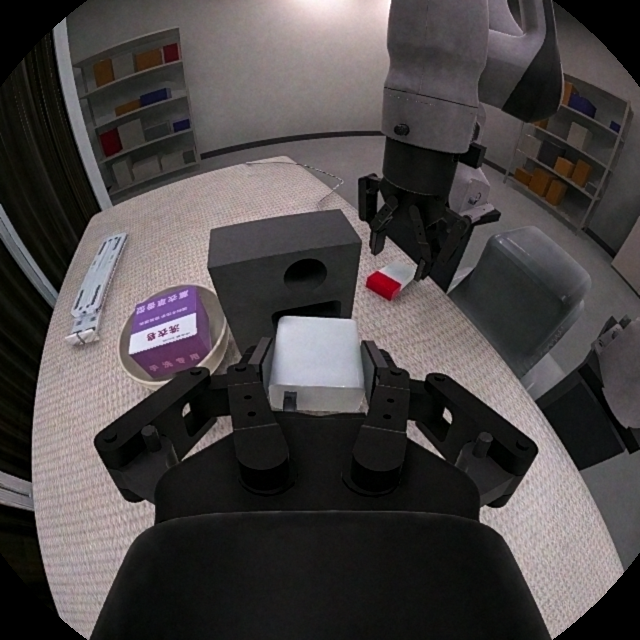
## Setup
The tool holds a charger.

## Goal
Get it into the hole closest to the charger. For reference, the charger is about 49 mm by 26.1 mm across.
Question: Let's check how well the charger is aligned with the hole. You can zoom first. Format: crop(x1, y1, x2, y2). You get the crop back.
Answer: crop(200, 260, 410, 470)
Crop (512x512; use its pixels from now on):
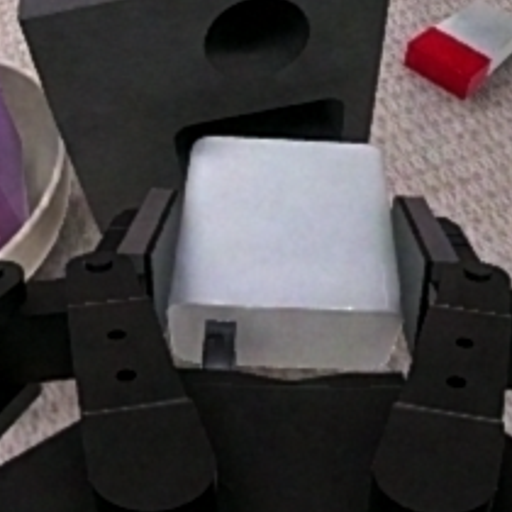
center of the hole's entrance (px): (261, 142)
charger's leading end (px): (286, 175)
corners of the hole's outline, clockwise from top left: (171, 128), (346, 94), (340, 154), (183, 186)
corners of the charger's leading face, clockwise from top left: (190, 133), (387, 144), (371, 212), (194, 203)
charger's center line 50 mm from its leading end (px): (283, 343)
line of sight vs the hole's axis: 51.6°
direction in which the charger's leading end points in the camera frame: [0.01, -0.69, 0.73]
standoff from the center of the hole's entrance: 21 mm
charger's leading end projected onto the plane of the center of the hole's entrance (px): (267, 117)
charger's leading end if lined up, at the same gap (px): (279, 199)
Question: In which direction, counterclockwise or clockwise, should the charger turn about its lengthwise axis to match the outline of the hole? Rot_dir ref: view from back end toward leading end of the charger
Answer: counterclockwise
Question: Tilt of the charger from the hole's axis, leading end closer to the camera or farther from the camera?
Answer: farther
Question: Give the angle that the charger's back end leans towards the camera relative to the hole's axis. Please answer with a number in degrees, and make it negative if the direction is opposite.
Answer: 10.5
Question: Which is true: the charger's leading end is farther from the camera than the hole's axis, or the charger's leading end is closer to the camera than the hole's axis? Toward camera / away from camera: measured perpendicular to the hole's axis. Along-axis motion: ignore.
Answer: closer
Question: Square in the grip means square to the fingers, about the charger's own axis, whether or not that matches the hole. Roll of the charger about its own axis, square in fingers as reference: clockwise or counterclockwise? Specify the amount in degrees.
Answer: clockwise, 1.8°
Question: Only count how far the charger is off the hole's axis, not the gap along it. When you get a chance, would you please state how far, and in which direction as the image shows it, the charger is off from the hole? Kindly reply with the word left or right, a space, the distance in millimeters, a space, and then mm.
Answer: right 4 mm
